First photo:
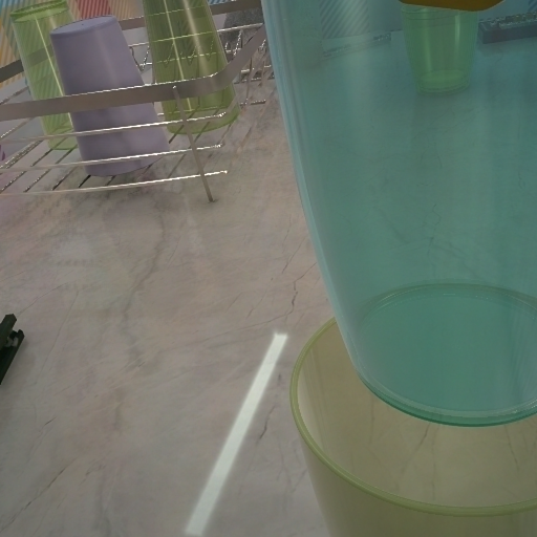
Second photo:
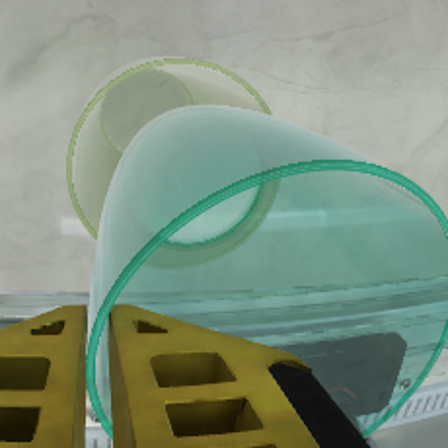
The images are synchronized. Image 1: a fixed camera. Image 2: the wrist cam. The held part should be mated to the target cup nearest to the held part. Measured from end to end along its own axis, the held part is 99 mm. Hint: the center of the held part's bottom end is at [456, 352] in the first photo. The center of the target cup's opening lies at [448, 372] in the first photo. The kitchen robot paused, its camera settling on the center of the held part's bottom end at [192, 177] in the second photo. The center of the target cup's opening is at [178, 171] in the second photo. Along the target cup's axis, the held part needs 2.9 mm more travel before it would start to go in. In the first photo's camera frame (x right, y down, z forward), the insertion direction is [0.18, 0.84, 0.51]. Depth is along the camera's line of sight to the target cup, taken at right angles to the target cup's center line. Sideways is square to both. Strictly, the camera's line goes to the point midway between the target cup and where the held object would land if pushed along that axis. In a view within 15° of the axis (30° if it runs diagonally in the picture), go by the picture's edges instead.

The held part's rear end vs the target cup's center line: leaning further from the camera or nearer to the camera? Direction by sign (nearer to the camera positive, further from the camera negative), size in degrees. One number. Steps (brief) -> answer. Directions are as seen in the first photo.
Leading end at [456, 352]
50 mm back along its center line: [464, 163]
If it were straight, that would be at [451, 166]
The difference has a component of 2.0 px further from the camera
At about 1.96 px/mm, that's 2.0 / 1.96 = 1.0 mm
Its rear end leans asin(1.0 / 50) = 1° that way, so its leading end points nearer to the camera
So: -1
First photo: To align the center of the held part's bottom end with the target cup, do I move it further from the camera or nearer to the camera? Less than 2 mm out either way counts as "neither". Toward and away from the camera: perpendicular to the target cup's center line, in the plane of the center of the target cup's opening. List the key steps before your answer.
The first photo: leading end at [456, 352], target cup at [448, 372]
The second photo: leading end at [192, 177], target cup at [178, 171]
Let g be the gap along the axis, d the offset away from the first photo's camera, and s the offset to the right in the first photo
s ≈ 2.0 mm
In the first photo it looks 5.1 mm out along the axis: 0.74 g + 0.67 d - 0.01 s = 5.1
In the second photo it looks 3.3 mm across the axis (right is positive): 0.91 d - 0.41 s = 3.3
Solving: g = 2.8 mm, d = 4.5 mm
So: Nearer
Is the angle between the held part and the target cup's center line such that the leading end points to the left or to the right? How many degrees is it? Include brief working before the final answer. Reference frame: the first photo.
Leading end at [456, 352]
50 mm back along its center line: [464, 163]
If it were straight, that would be at [451, 166]
The difference has a component of 12.9 px to the right
At about 5.08 px/mm, that's 12.9 / 5.08 = 2.5 mm
Its rear end leans asin(2.5 / 50) = 3° that way, so its leading end points to the left
So: Left, 3 degrees
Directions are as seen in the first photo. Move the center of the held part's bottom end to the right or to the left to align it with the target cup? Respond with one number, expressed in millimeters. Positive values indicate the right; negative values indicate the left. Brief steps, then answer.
Leading end at [456, 352], target cup at [448, 372]
Gap along the axis ≈ 2.9 mm
Pushed straight in, it lands at [456, 360]
Its miss has a component of 8.4 px to the right
Scale that way ≈ 4.2 px/mm
Offset = 8.4 / 4.2 = 2.0 mm
So: -2.0
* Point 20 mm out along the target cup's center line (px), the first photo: [446, 307]
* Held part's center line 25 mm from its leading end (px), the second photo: [208, 205]
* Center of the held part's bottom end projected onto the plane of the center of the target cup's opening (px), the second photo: [191, 175]
